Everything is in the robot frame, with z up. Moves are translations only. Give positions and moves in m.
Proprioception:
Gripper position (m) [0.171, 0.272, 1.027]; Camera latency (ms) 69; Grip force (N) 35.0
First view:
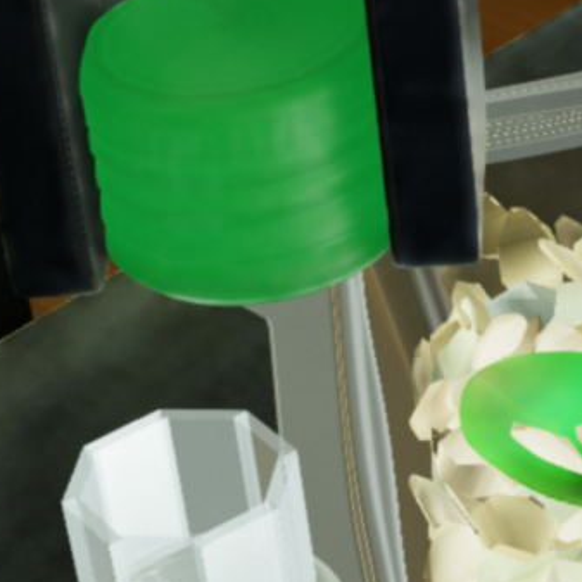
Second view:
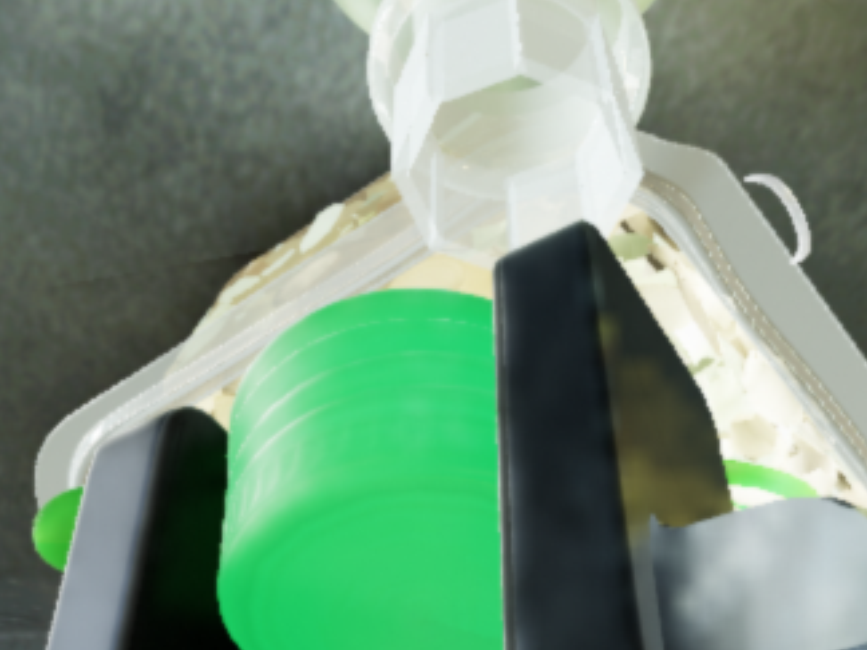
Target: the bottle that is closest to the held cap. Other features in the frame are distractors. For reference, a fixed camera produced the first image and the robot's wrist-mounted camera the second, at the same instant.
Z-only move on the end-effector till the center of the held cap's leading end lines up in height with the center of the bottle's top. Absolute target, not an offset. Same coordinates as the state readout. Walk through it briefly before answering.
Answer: Now at [0.171, 0.272, 1.027]
Move by [0.000, 0.000, -0.023]
x: 0.171 + 0.000 = 0.171
y: 0.272 + 0.000 = 0.272
z: 1.027 - 0.023 = 1.004
Answer: [0.171, 0.272, 1.004]
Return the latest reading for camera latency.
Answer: 69 ms
